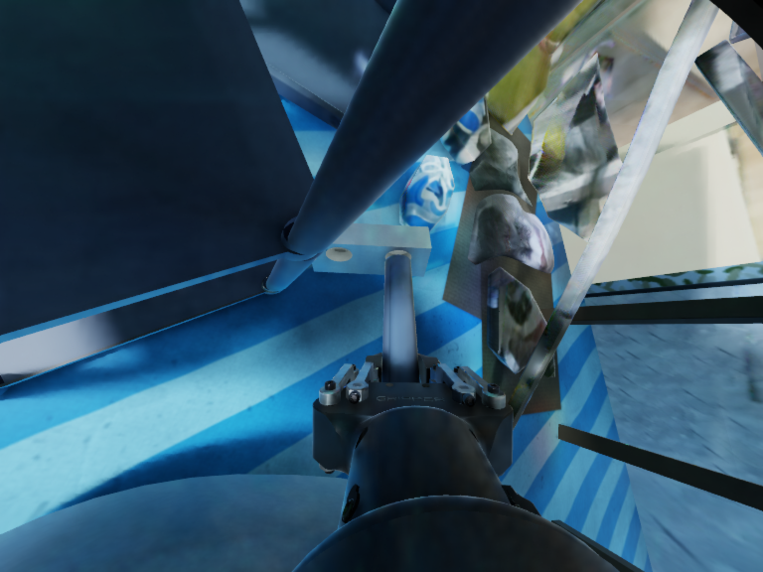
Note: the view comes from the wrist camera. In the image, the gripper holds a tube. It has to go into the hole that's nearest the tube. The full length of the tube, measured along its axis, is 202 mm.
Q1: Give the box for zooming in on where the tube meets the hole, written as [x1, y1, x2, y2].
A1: [330, 210, 470, 350]
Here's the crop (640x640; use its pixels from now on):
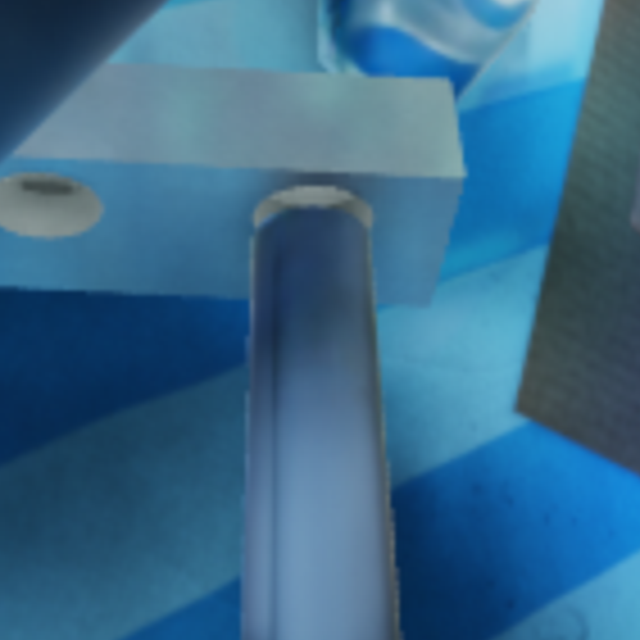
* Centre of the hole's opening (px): (312, 219)
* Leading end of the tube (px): (311, 238)
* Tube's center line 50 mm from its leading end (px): (313, 367)
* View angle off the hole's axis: 44°
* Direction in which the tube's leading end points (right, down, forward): [0.03, -0.72, 0.70]
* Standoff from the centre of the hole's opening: 8.2 mm
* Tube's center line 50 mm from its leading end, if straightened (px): (314, 378)
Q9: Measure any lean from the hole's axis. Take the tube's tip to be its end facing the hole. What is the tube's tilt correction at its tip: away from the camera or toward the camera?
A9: The tip needs 5° toward the camera.
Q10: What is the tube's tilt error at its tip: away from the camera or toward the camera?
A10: The tip is off by 5° away from the camera.
